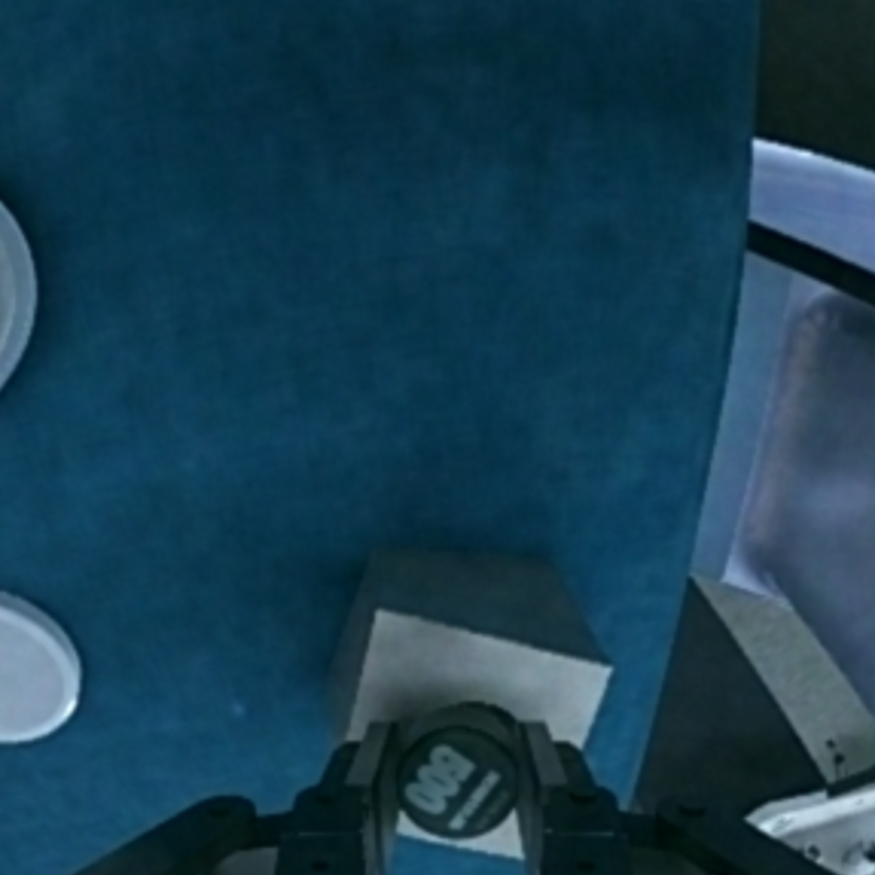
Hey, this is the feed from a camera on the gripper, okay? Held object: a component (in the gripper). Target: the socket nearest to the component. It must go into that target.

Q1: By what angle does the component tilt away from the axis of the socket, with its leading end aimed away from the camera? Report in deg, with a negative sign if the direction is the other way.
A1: 6
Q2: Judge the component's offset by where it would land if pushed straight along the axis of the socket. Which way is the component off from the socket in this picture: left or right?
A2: left
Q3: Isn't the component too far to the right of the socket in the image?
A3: No
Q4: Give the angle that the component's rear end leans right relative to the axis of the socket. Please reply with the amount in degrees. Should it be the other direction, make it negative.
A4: -1
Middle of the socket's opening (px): (471, 755)
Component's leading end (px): (458, 760)
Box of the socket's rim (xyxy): [412, 701, 530, 805]
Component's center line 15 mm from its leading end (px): (457, 786)
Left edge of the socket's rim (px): (412, 759)
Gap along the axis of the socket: 3 mm
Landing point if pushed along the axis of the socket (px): (457, 754)
